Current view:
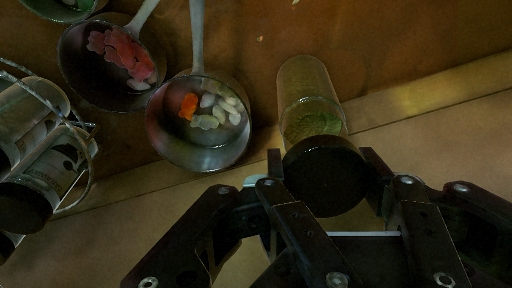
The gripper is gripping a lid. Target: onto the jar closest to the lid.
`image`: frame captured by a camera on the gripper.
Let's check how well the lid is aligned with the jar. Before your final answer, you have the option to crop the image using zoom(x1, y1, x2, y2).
zoom(240, 40, 430, 230)
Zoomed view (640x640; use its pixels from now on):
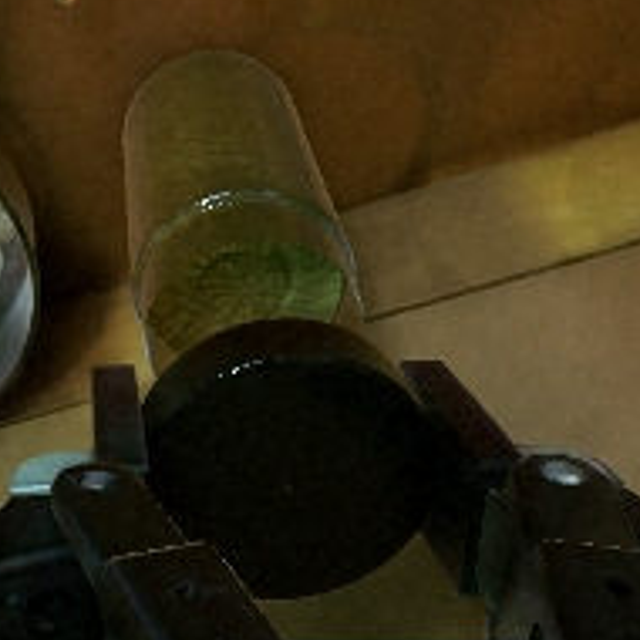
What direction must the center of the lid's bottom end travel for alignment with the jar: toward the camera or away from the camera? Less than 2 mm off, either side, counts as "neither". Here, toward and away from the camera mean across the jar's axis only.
neither
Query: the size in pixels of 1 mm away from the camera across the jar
4.2
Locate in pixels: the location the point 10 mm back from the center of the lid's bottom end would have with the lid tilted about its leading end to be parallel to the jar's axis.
(283, 487)
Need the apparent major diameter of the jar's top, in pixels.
196
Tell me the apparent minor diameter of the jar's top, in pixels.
158
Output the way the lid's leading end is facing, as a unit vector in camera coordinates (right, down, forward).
[0.02, -0.47, 0.88]
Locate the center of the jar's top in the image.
(243, 295)
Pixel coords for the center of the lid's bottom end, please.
(273, 442)
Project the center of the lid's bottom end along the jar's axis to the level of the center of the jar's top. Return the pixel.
(241, 294)
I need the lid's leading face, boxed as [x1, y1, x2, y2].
[132, 316, 416, 553]
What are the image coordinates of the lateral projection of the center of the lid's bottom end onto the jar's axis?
(275, 443)
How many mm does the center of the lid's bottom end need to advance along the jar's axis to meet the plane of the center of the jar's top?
42.5 mm
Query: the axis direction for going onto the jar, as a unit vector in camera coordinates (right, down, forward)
[0.03, -0.60, 0.80]
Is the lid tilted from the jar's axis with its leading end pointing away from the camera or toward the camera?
Away
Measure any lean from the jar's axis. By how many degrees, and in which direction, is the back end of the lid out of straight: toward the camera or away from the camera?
9°, toward the camera
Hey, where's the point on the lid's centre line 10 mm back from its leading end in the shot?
(285, 479)
